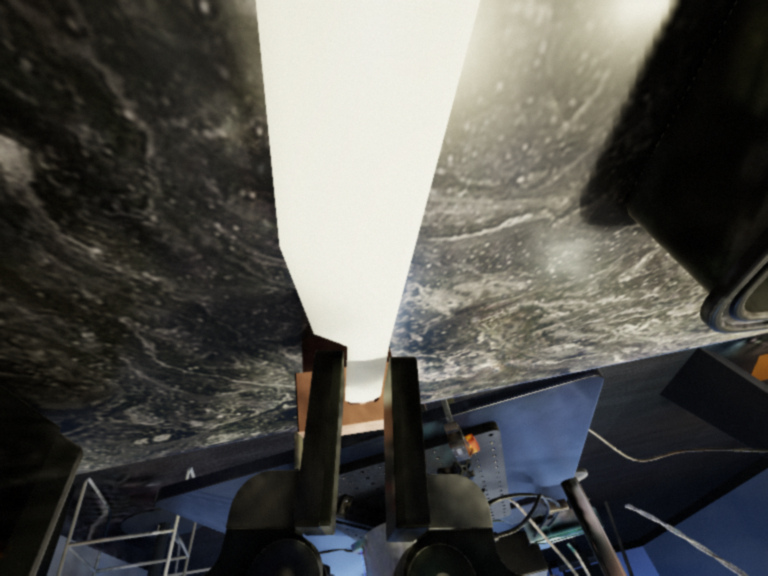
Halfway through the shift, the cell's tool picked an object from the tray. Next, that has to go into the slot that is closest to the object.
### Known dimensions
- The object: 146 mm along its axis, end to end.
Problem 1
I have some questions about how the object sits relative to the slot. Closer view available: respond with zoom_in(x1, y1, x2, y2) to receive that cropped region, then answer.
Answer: zoom_in(320, 350, 420, 450)
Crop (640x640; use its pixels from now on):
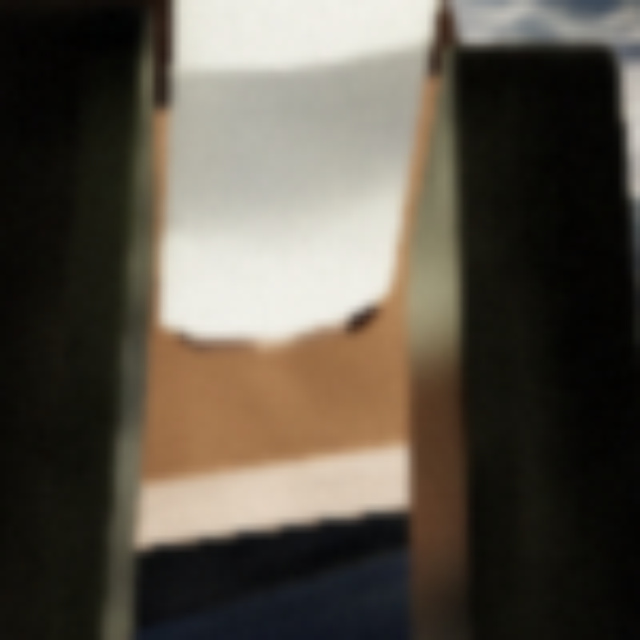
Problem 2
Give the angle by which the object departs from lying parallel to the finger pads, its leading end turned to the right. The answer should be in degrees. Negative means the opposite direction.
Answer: 2
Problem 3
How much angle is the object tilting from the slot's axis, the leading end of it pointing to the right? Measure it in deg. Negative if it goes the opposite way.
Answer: 3
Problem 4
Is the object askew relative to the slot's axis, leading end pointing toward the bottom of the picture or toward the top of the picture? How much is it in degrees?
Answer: 0 degrees
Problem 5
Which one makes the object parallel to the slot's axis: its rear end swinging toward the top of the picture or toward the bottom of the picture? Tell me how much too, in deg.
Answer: 0 degrees
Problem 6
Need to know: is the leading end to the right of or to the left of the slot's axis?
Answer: Left
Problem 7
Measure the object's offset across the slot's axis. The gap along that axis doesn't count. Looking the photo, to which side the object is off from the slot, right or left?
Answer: Left
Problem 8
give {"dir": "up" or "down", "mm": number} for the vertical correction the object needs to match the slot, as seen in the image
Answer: {"dir": "up", "mm": 4}
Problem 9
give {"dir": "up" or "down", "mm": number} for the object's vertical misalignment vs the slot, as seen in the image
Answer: {"dir": "down", "mm": 4}
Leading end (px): [277, 324]
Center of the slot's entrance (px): [279, 327]
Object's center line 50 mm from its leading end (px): [271, 108]
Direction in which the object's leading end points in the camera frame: [-0.04, 0.44, 0.90]
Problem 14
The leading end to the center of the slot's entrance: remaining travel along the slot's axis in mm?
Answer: Can't tell exactly from nearly end-on: probably 18 to 36 mm. A look from the side would help.
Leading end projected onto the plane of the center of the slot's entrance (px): [257, 390]
